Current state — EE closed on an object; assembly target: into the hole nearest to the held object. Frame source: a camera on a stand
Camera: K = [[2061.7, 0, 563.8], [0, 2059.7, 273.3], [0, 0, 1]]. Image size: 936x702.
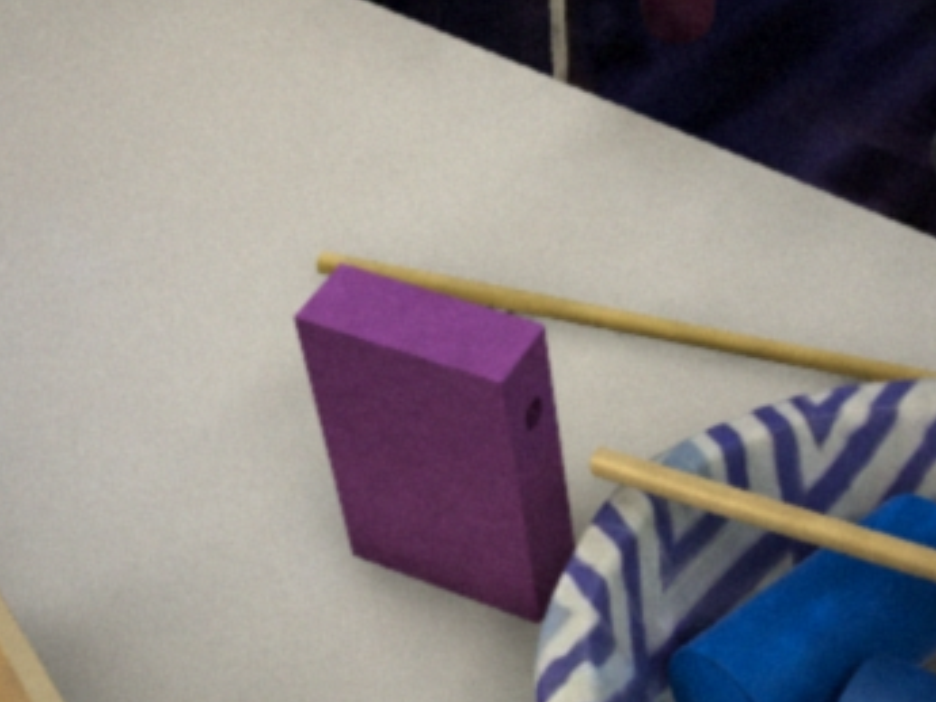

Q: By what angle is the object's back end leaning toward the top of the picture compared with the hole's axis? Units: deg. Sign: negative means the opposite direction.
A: +1
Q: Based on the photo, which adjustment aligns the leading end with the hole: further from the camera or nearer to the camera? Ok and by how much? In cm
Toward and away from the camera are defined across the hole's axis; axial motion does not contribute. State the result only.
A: further, 0.11 cm
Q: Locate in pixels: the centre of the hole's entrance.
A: (533, 413)
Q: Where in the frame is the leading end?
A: (595, 460)
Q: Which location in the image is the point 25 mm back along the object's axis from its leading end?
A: (716, 497)
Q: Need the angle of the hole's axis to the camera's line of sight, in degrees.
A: 66°
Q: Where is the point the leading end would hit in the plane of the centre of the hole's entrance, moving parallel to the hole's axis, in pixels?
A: (523, 436)
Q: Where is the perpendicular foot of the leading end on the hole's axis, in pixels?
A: (605, 436)
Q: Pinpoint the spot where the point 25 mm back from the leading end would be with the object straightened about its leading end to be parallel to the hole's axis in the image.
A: (715, 499)
